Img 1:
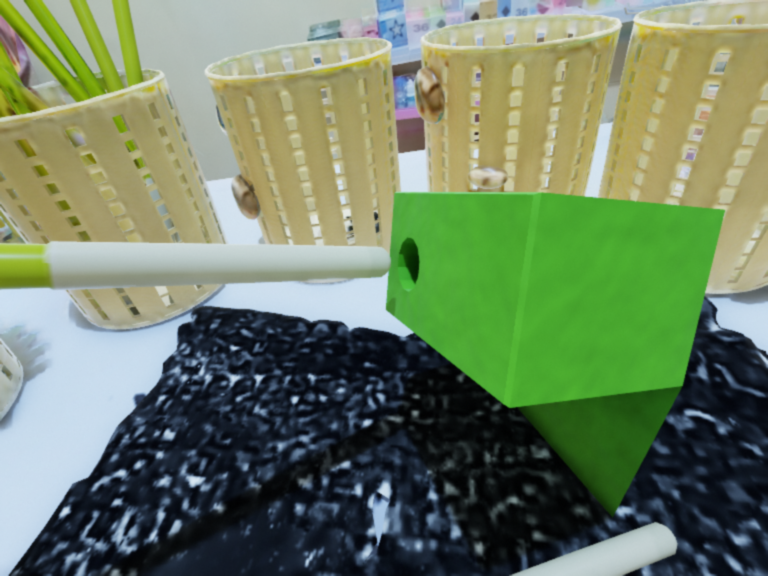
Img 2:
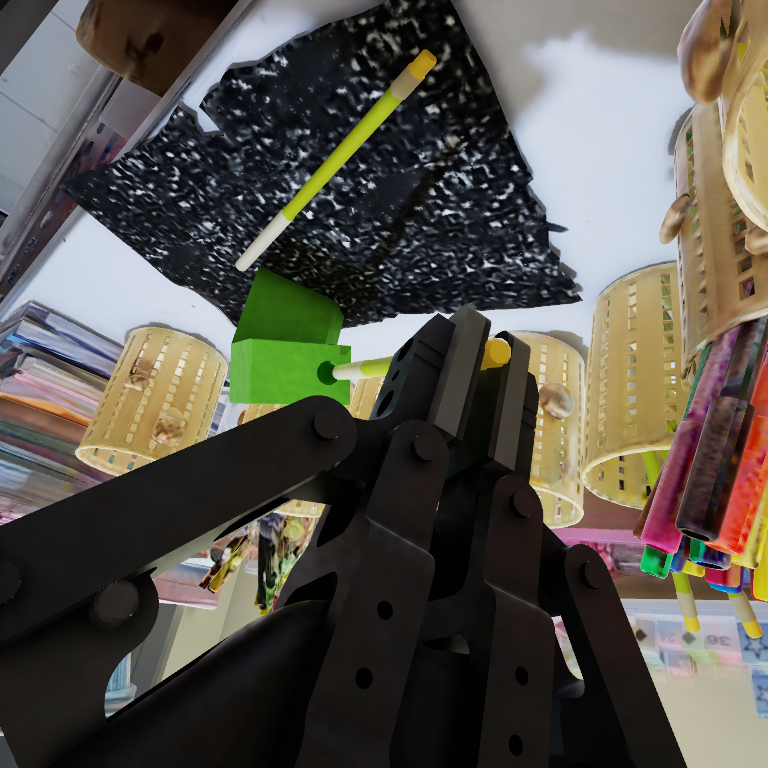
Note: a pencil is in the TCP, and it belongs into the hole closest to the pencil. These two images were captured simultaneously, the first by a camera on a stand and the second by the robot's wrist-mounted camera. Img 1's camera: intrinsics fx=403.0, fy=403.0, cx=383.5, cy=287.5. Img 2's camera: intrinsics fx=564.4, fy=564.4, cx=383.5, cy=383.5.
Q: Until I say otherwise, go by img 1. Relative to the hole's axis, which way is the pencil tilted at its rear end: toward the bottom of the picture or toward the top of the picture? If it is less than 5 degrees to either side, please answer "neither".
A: neither
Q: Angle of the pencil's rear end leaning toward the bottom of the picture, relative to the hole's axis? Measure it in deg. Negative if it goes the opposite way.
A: 1
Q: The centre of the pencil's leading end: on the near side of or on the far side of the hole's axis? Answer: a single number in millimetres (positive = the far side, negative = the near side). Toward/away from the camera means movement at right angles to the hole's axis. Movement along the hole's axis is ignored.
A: 3.7
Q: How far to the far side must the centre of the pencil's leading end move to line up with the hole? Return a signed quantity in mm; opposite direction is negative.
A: -3.7
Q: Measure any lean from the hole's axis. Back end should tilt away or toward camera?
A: away
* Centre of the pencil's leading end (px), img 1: [385, 262]
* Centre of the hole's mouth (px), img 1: [408, 264]
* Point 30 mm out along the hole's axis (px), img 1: [278, 262]
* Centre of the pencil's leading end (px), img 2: [338, 372]
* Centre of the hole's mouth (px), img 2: [328, 372]
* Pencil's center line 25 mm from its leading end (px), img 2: [349, 371]
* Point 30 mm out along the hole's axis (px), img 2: [353, 371]
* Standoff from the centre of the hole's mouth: 4.4 mm
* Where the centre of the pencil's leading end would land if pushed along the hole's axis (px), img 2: [335, 372]
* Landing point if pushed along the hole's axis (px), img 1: [402, 262]
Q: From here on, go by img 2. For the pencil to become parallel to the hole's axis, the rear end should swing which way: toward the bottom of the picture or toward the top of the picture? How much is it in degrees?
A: Down, 1 degree
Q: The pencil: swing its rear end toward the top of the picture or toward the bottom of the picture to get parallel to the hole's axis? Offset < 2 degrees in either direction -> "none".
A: none
